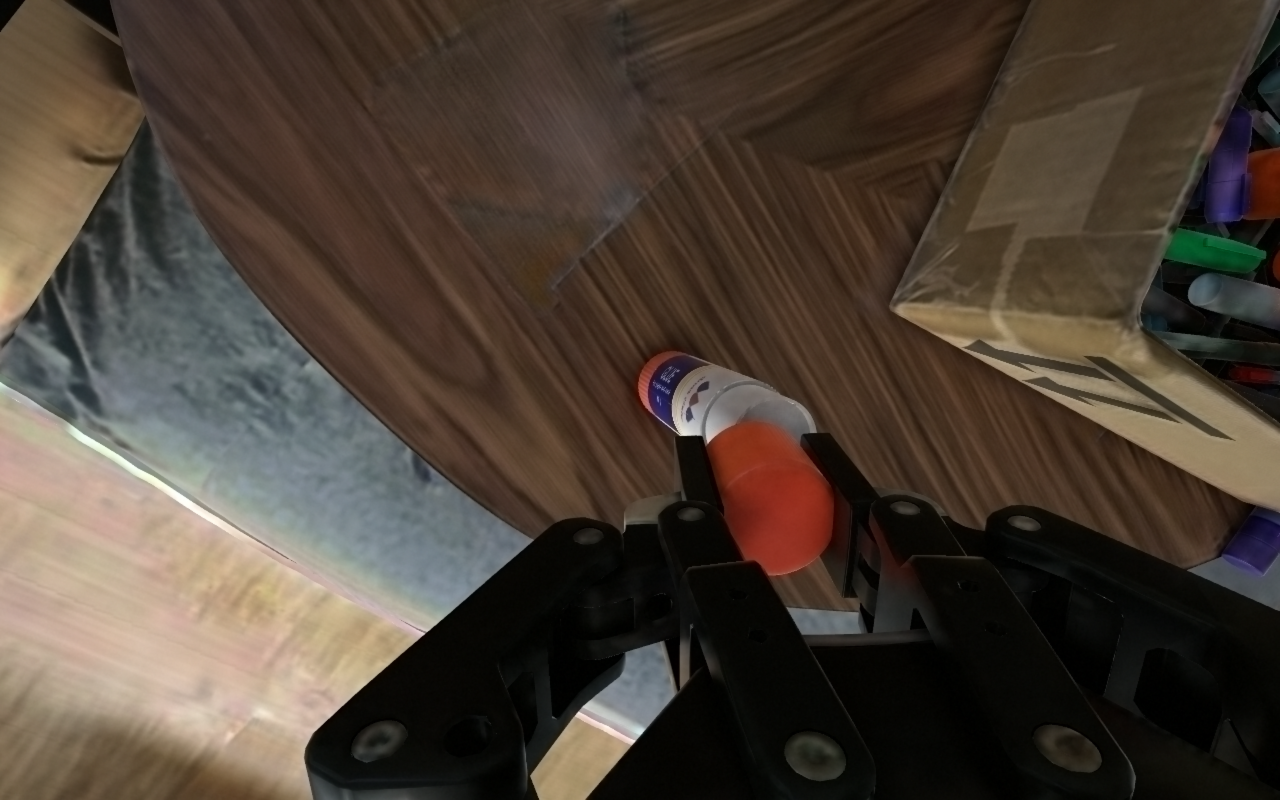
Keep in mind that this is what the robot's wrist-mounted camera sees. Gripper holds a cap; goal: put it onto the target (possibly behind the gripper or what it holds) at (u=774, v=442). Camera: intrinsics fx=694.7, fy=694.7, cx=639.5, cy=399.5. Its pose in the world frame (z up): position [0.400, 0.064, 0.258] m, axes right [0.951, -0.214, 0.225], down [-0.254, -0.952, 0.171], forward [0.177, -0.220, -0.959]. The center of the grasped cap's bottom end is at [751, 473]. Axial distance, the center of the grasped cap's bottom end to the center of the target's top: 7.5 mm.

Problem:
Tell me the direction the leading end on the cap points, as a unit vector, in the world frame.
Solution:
[0.19, 0.07, -0.98]

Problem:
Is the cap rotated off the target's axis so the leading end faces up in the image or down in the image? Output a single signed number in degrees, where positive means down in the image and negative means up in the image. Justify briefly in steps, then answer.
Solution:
Leading end at [751, 473]
20 mm back along its center line: [770, 509]
If it were straight, that would be at [786, 499]
The difference has a component of 9.5 px down in the image
At about 4.48 px/mm, that's 9.5 / 4.48 = 2.1 mm
Its tail end leans asin(2.1 / 20) = 6° that way, so its leading end points up in the image
So: -6

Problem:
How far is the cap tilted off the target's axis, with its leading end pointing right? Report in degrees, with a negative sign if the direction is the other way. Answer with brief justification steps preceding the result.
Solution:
Leading end at [751, 473]
20 mm back along its center line: [770, 509]
If it were straight, that would be at [786, 499]
The difference has a component of 15.0 px left
At about 4.36 px/mm, that's 15.0 / 4.36 = 3.4 mm
Its tail end leans asin(3.4 / 20) = 10° that way, so its leading end points right
So: 10

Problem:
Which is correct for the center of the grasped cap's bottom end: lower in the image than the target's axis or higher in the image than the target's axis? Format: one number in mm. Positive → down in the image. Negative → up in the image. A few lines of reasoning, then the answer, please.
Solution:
Leading end at [751, 473], target at [774, 442]
Gap along the axis ≈ 7.5 mm
Pushed straight on, it lands at [739, 465]
Its miss has a component of 21.0 px down in the image
Scale that way ≈ 3.84 px/mm
Offset = 21.0 / 3.84 = 5.5 mm
So: 5.5

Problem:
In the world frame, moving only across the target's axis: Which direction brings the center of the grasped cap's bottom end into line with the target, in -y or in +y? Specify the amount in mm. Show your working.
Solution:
Move right ≈ 9.1 mm, along [0.98, -0.22, 0.00]
Move down in the image ≈ -5.5 mm, along [-0.22, -0.98, 0.00]
y: 9.1 × -0.22 + -5.5 × -0.98 = 3.4 mm
So: +y, 3.4 mm

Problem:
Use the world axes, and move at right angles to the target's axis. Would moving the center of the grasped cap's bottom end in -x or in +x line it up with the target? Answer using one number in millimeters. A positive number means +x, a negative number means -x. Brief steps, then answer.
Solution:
Move right ≈ 9.1 mm, along [0.98, -0.22, 0.00]
Move down in the image ≈ -5.5 mm, along [-0.22, -0.98, 0.00]
x: 9.1 × 0.98 + -5.5 × -0.22 = 10.1 mm
So: 10.1

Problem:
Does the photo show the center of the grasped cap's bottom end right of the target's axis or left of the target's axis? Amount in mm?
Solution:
left, 9.1 mm

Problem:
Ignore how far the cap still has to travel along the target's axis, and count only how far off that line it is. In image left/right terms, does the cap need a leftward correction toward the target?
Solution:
No

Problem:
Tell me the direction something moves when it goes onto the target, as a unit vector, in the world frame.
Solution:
[0.00, 0.00, -1.00]

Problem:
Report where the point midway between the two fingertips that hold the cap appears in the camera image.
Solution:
[750, 470]

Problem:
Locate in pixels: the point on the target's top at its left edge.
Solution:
[729, 445]

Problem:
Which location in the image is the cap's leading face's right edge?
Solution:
[805, 473]

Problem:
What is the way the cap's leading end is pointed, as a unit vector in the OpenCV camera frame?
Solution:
[-0.05, -0.28, 0.96]

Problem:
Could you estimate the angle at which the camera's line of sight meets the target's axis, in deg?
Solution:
27°

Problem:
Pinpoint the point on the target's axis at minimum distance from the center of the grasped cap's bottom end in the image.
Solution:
[786, 449]
